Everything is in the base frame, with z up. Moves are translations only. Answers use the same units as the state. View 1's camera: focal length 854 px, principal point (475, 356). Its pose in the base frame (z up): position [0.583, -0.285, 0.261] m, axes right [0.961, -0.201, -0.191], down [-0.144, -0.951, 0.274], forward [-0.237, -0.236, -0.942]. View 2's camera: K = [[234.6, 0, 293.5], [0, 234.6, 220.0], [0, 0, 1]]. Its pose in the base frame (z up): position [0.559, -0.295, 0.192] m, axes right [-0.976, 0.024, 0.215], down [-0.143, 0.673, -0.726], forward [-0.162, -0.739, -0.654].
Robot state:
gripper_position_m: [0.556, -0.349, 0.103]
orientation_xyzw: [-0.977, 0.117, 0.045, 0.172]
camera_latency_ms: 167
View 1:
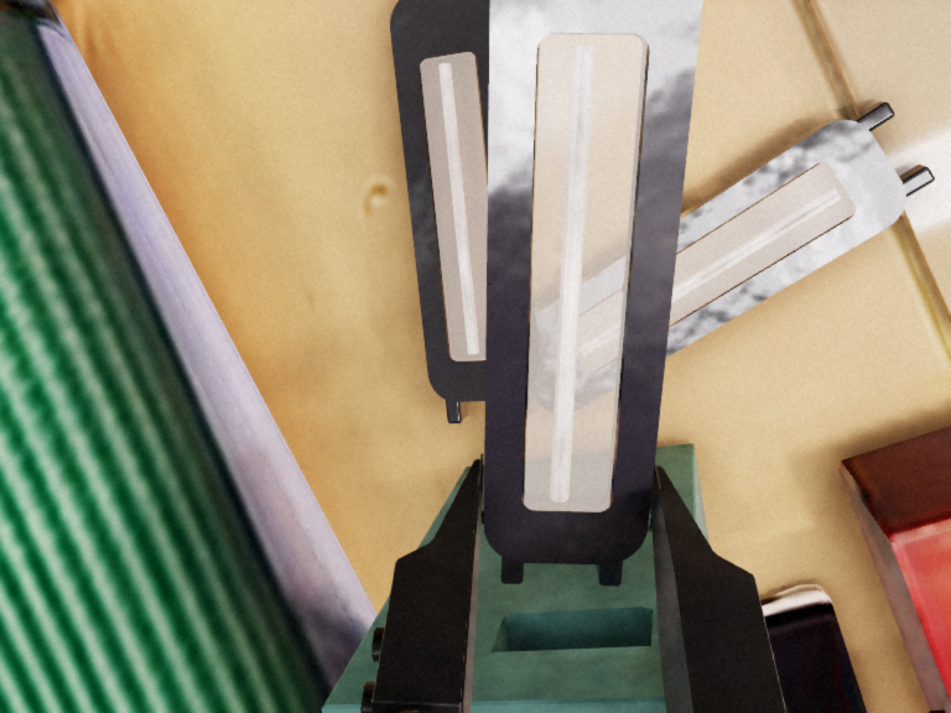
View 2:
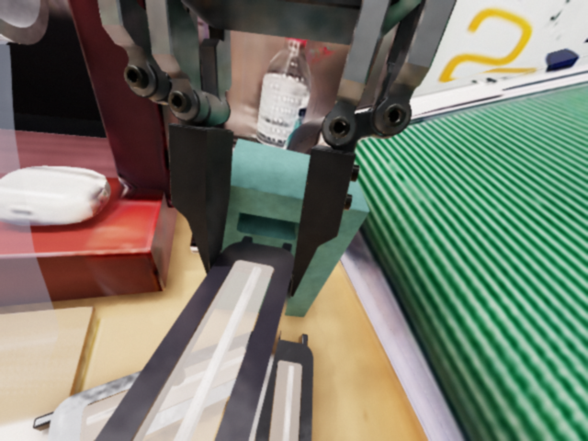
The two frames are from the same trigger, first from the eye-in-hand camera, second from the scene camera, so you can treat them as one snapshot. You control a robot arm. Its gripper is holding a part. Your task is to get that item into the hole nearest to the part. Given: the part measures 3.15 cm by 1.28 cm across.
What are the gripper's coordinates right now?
[0.556, -0.349, 0.103]
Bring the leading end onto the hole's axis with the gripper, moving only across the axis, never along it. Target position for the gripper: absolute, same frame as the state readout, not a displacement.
[0.556, -0.349, 0.103]
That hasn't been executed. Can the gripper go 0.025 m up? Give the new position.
[0.556, -0.349, 0.128]
